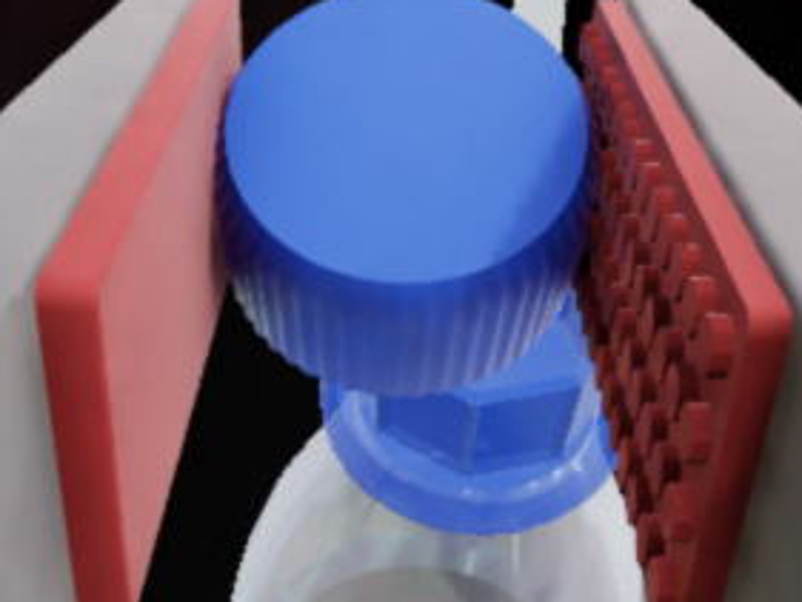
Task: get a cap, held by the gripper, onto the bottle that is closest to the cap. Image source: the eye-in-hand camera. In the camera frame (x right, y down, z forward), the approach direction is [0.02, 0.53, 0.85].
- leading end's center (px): (399, 238)
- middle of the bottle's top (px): (492, 292)
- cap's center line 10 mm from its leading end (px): (402, 171)
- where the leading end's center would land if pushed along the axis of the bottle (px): (396, 288)
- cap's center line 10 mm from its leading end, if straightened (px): (405, 155)

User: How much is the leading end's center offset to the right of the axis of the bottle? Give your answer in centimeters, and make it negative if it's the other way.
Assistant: -0.87

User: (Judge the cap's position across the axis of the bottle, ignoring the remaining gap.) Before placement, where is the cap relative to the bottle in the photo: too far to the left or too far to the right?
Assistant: It's too far to the left.

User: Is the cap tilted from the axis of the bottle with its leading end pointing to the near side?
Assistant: no

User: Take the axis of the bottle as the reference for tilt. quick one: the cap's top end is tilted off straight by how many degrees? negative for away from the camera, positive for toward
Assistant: +9°
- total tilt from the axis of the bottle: 9°
